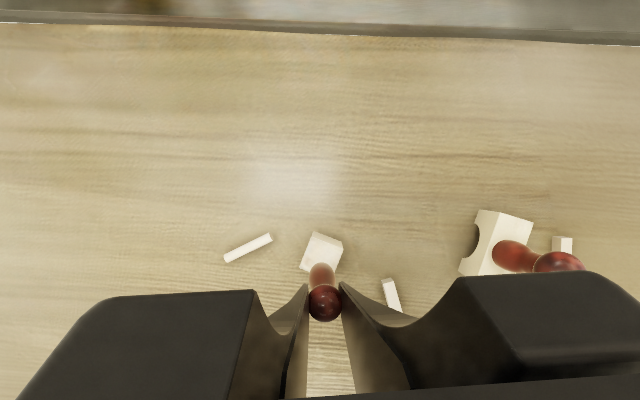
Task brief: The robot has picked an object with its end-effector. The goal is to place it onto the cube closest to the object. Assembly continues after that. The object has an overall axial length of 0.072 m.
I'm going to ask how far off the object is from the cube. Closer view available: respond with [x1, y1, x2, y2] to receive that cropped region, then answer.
[270, 190, 410, 330]
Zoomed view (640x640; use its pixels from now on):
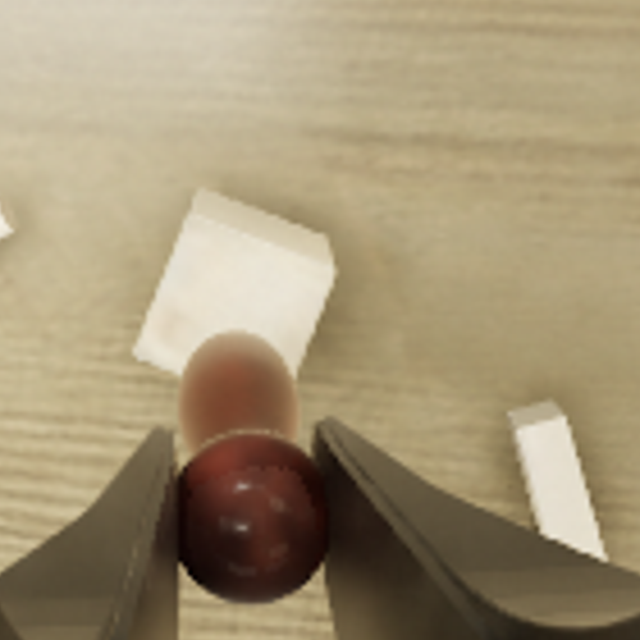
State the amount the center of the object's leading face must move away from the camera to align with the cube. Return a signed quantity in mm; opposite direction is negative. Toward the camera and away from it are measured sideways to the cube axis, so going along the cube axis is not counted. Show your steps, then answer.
Leading end at (235, 382), cube at (234, 315)
Gap along the axis ≈ 17.3 mm
Pushed straight on, it lands at (237, 349)
Its miss has a component of 33.8 px away from the camera
Scale that way ≈ 5.38 px/mm
Offset = 33.8 / 5.38 = 6.3 mm
=> -6.3
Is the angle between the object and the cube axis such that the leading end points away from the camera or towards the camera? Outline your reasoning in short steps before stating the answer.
If it were straight, the object would be seen about 19° from end-on
It's seen about 14° from end-on
Its back end leans 19 - 14 = 5° towards the camera, so its leading end points away from the camera
=> Away
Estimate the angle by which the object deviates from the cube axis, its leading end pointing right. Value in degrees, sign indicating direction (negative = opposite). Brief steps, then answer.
Leading end at (235, 382)
50 mm back along its center line: (249, 480)
If it were straight, that would be at (227, 520)
The difference has a component of 19.4 px right
At about 8.04 px/mm, that's 19.4 / 8.04 = 2.4 mm
Its back end leans asin(2.4 / 50) = 3° that way, so its leading end points left
=> -3
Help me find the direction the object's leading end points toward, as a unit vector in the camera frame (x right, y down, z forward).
[-0.03, 0.05, 1.00]
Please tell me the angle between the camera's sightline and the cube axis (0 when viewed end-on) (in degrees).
16 deg
